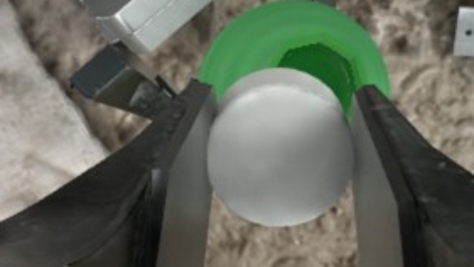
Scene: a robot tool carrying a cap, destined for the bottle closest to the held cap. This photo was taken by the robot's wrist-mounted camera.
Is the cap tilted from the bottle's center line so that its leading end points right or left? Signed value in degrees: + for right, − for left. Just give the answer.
1

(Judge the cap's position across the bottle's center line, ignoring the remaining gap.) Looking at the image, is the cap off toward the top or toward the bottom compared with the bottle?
It's off toward the bottom of the image.

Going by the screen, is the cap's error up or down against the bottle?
The error is down on the screen.

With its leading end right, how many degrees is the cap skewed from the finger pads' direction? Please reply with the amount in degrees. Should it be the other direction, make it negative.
-1

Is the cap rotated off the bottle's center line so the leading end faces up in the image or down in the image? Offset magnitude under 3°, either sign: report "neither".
Up

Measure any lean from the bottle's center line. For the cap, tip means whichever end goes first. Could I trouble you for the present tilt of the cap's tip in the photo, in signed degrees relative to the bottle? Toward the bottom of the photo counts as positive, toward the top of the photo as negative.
-17°
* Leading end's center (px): (278, 134)
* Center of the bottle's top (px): (316, 84)
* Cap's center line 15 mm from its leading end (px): (279, 158)
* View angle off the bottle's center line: 5°
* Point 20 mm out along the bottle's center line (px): (324, 80)
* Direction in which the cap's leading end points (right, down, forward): [-0.01, -0.27, 0.96]

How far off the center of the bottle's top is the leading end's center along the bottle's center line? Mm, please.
Hard to tell from nearly end-on: about 2 to 19 mm. A side view would settle it.
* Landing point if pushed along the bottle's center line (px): (277, 133)
